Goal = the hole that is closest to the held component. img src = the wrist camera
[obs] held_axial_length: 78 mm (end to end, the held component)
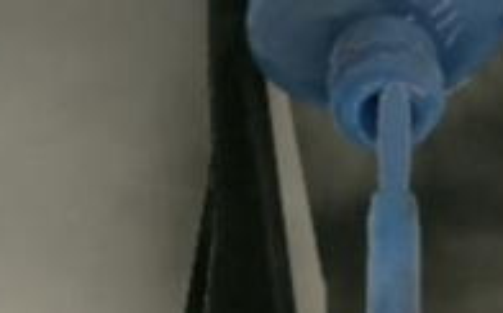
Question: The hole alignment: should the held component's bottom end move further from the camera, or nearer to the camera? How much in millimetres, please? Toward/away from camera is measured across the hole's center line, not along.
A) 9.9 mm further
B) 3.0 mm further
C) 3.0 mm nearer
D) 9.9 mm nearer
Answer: A
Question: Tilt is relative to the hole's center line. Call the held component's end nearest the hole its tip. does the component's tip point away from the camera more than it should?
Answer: no
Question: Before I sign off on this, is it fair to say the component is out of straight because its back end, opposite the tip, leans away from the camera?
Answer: Yes
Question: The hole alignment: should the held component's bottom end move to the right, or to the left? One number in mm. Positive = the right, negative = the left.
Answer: -1.0
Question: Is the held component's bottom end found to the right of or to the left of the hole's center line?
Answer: right
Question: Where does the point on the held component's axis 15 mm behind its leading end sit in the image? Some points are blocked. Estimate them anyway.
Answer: x=393, y=212
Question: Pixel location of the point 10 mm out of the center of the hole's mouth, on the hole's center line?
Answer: x=392, y=171
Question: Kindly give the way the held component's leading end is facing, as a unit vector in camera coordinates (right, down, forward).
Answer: [0.01, -0.93, 0.38]
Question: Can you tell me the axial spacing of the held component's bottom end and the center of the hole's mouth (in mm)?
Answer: 9.1
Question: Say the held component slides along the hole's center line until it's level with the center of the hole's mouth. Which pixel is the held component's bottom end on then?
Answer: x=389, y=35
